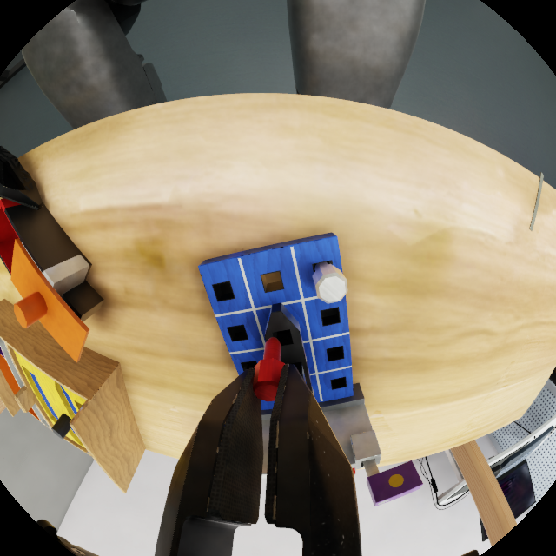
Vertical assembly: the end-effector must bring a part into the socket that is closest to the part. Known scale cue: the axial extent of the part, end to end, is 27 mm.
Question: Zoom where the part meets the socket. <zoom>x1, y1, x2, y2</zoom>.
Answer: <zoom>230, 310, 330, 410</zoom>
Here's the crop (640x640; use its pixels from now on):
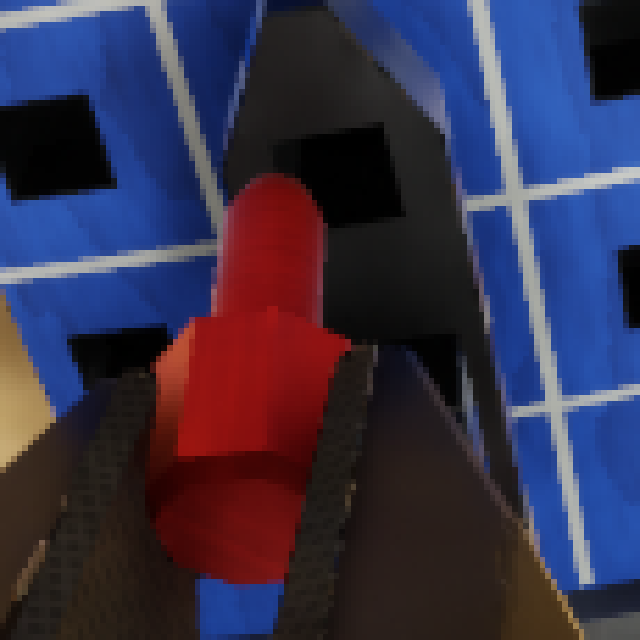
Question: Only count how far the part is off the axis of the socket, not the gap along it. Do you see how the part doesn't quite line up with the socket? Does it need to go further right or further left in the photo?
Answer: It needs to go further right.
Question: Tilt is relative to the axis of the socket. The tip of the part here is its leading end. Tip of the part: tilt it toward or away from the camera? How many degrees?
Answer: Away, 6°
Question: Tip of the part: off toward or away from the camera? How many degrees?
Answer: Toward, 6°
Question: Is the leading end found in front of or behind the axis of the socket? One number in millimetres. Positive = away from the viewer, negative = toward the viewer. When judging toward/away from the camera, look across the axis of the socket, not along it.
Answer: -1
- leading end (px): x=276, y=196
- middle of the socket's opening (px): x=337, y=180
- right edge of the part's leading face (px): x=316, y=198
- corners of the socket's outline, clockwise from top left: x=266, y=142, x=383, y=122, x=405, y=216, x=293, y=235
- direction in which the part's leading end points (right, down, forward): [0.04, -0.43, 0.90]
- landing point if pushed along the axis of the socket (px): x=278, y=171
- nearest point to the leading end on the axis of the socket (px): x=336, y=205
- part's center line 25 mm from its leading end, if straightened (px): x=254, y=474
